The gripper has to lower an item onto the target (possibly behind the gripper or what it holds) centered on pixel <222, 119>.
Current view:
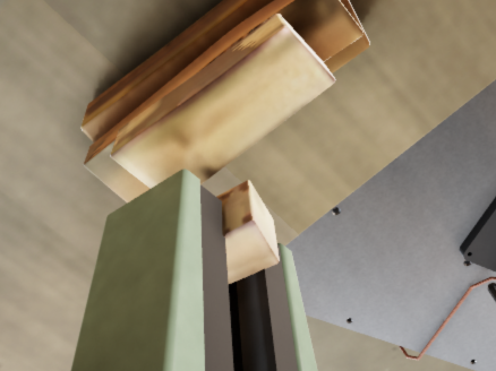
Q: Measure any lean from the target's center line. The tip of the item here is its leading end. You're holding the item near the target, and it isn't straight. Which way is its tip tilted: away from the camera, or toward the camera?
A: toward
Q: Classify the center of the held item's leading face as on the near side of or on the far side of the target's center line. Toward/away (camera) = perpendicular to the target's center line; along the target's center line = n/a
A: Far side
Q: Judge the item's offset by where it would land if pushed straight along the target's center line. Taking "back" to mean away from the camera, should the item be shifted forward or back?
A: forward
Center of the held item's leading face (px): (224, 216)
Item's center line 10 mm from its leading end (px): (226, 252)
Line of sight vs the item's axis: 50°
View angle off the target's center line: 23°
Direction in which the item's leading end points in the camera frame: [-0.12, -0.66, 0.74]
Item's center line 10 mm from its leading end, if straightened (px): (225, 242)
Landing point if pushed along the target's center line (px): (223, 206)
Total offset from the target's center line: 21.4 mm
